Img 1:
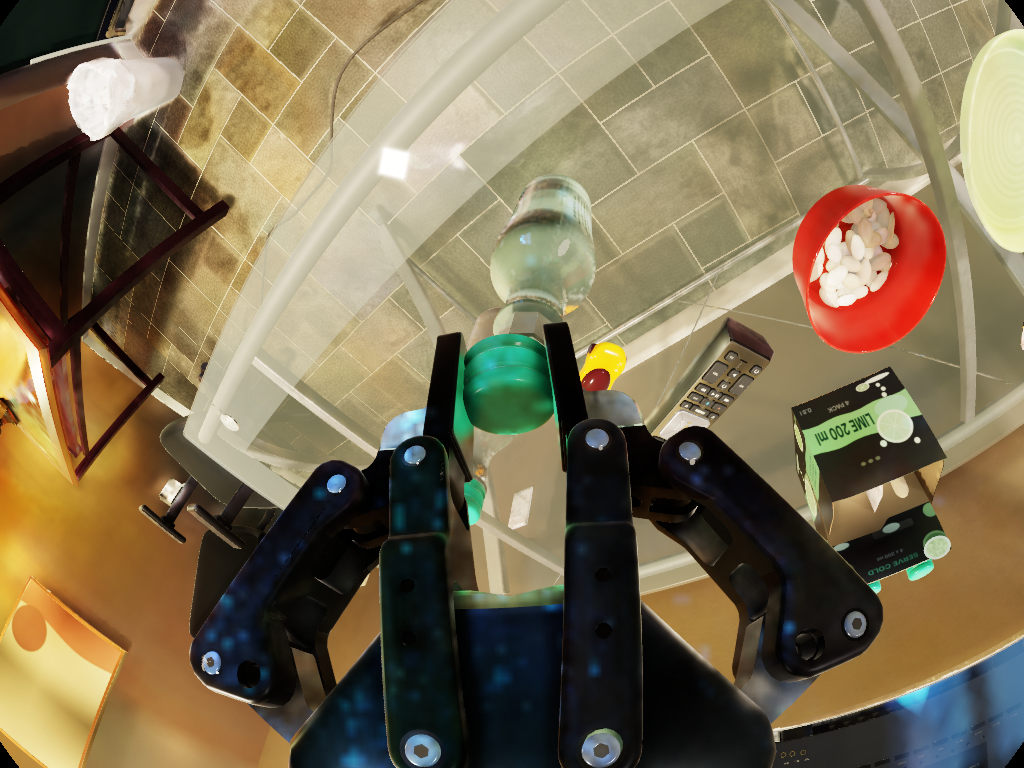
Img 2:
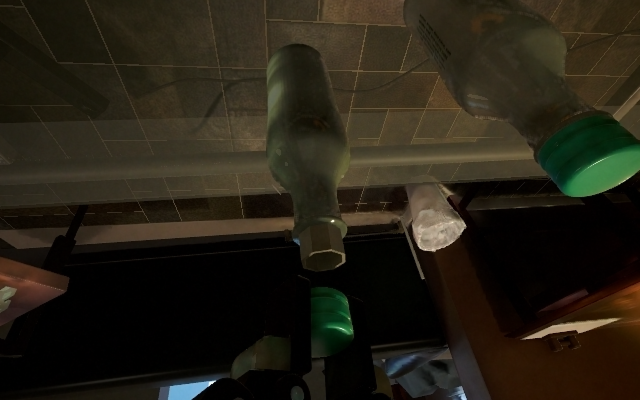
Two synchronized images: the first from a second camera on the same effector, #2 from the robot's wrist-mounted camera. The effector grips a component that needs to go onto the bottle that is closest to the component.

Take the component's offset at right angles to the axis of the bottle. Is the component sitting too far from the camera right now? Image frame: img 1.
No
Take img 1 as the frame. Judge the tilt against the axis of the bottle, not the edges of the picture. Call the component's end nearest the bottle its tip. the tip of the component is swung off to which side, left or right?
left
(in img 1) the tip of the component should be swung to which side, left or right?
right
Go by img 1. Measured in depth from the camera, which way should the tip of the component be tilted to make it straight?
Away from the camera
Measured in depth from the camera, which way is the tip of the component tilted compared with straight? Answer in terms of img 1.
Toward the camera
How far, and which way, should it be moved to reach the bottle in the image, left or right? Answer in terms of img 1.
4.6 mm right
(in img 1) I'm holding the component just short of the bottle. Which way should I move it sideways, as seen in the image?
Right.
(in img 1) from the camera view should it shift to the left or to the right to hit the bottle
to the right
